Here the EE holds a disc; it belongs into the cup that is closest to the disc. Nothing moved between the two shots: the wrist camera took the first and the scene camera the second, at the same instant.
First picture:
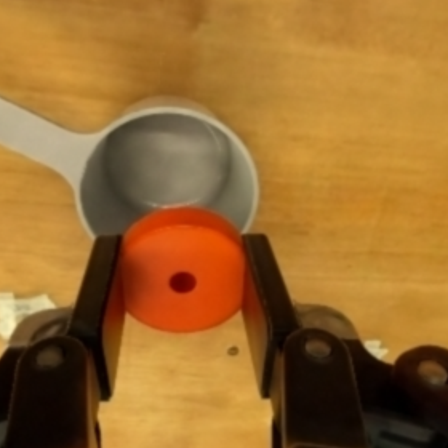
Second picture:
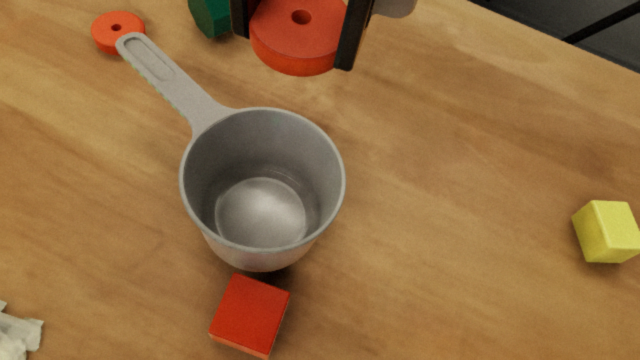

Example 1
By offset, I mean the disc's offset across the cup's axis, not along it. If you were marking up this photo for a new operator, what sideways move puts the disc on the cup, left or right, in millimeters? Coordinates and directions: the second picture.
Left, 8 mm

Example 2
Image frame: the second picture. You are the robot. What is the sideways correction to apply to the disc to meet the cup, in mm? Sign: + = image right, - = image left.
-8 mm

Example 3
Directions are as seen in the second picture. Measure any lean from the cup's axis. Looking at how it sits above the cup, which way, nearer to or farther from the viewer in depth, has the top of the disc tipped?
Toward the viewer

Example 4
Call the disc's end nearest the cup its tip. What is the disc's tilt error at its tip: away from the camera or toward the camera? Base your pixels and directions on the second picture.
The tip is off by 3° away from the camera.

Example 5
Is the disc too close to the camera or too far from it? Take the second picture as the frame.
Too far
